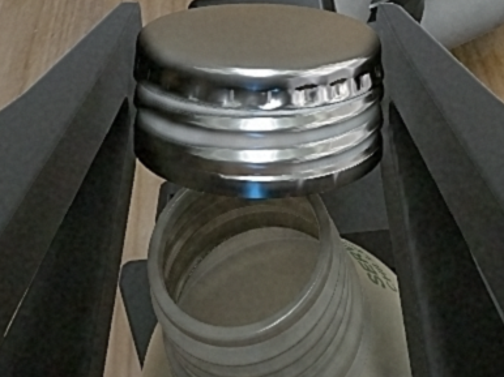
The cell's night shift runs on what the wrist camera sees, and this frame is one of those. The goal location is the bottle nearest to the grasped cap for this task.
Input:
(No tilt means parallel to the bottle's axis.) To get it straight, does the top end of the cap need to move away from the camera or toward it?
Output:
Toward
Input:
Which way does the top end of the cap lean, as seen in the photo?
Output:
Right
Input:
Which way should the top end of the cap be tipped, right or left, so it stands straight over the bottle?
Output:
It should be tipped left.
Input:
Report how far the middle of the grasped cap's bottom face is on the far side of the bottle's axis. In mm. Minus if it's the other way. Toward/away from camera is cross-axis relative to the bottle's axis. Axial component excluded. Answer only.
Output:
-3.0
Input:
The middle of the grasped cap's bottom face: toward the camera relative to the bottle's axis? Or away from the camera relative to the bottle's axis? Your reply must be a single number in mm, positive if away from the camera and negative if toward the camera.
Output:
-3.0
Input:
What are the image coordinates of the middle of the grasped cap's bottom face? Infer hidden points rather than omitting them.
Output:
[257, 137]
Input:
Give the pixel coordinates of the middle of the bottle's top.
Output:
[237, 239]
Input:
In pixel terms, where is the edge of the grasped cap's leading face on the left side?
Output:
[132, 144]
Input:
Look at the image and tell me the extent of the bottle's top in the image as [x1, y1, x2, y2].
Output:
[145, 158, 331, 339]
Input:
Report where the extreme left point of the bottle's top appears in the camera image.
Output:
[146, 275]
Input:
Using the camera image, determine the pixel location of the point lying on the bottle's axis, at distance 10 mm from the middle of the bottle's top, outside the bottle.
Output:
[224, 203]
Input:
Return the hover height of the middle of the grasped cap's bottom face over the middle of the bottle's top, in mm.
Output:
25.8 mm
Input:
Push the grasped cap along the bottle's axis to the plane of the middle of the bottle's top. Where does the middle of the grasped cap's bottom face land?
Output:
[287, 236]
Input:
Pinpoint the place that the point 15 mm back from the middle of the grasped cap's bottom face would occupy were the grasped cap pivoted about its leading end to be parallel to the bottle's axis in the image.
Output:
[236, 68]
